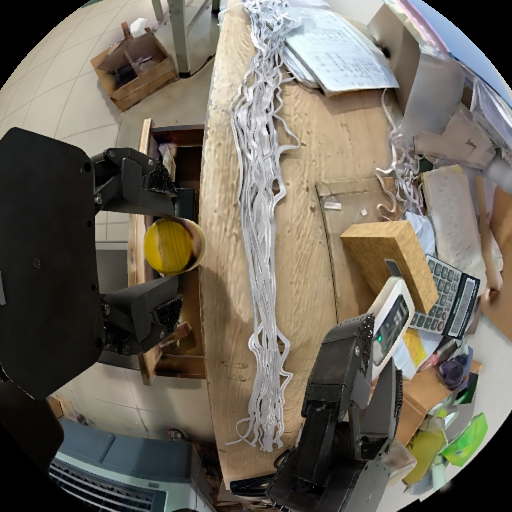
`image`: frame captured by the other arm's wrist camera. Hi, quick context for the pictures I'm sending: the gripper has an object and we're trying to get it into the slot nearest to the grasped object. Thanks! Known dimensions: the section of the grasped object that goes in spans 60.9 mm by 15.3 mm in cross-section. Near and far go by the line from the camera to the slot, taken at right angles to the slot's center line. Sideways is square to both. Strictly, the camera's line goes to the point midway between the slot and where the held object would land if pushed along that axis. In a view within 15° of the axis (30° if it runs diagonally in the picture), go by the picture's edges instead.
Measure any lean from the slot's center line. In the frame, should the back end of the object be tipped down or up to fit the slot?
up
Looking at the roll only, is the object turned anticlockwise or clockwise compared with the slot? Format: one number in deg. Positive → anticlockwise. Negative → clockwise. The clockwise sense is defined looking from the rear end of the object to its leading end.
-2
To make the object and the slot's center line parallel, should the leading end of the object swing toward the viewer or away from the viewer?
toward
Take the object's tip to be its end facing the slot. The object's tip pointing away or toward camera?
away
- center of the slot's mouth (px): (400, 282)
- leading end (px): (405, 292)
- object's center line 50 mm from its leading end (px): (383, 329)
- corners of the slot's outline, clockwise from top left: (384, 260), (395, 262), (413, 303), (403, 299)
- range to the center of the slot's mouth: 24.8 cm
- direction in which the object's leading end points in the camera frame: [0.70, -0.66, 0.27]
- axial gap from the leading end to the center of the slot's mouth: 3.9 mm
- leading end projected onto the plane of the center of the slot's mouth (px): (407, 290)
